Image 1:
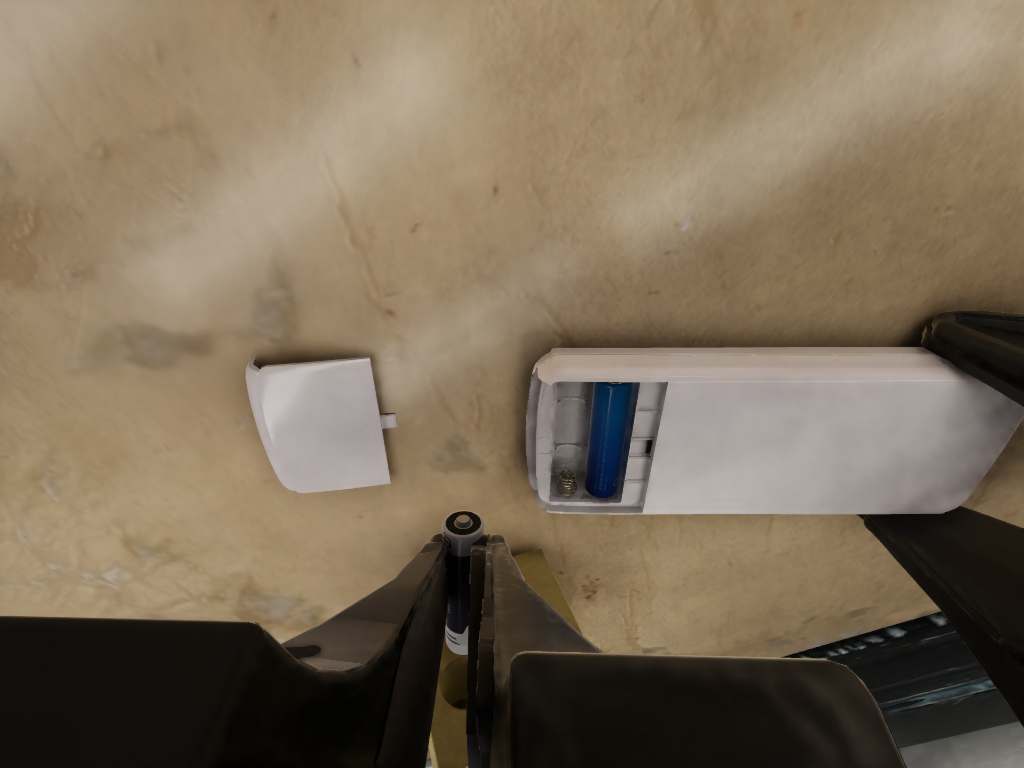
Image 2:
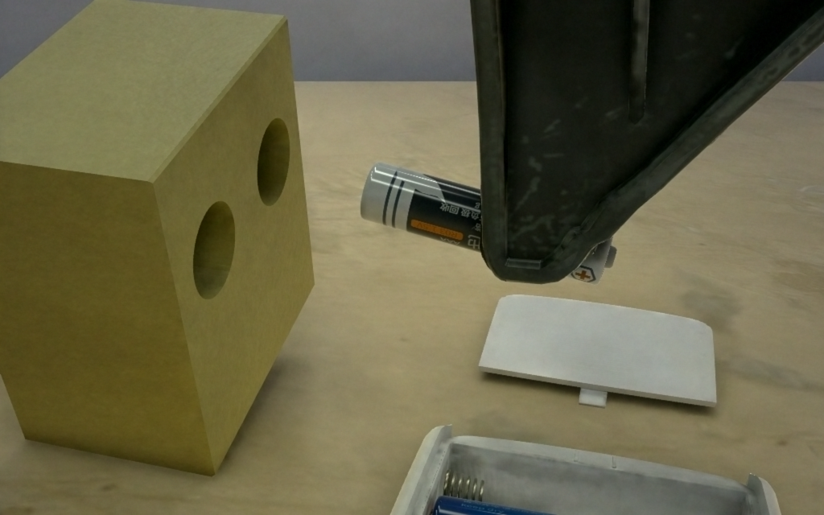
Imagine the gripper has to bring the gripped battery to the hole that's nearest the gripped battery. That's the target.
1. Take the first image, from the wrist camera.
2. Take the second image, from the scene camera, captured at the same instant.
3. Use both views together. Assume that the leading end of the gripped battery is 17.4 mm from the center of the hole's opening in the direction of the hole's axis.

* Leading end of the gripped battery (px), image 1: [464, 639]
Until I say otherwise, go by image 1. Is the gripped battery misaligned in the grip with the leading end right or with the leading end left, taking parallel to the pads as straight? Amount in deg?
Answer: 0°
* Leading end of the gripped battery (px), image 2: [368, 189]
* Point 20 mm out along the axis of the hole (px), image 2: [383, 176]
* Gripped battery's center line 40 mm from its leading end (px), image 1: [463, 529]
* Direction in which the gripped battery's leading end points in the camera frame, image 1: [-0.03, 0.89, 0.45]
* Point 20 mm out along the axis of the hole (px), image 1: [465, 644]
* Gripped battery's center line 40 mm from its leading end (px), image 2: [593, 252]
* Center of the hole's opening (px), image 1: [466, 681]
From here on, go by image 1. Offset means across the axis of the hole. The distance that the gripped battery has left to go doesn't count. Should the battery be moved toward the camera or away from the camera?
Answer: toward the camera
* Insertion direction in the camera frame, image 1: [-0.03, 0.82, 0.57]
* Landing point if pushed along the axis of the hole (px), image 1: [465, 672]
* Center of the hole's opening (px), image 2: [274, 162]
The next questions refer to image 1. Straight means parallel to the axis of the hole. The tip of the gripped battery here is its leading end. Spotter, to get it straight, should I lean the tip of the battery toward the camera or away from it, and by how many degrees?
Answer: Away from the camera, 8°
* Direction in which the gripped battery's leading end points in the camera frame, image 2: [-0.95, -0.27, 0.16]
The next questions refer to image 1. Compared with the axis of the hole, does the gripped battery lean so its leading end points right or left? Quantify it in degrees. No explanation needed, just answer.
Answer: Left, 1°
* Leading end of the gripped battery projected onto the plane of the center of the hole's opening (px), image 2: [274, 177]
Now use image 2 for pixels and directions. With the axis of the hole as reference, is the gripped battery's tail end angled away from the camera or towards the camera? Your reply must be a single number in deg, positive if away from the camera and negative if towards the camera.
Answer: 2
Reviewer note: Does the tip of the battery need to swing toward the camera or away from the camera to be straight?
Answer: The tip needs to swing 2° away from the camera.
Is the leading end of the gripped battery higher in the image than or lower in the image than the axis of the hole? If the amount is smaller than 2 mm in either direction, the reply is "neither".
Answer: Lower
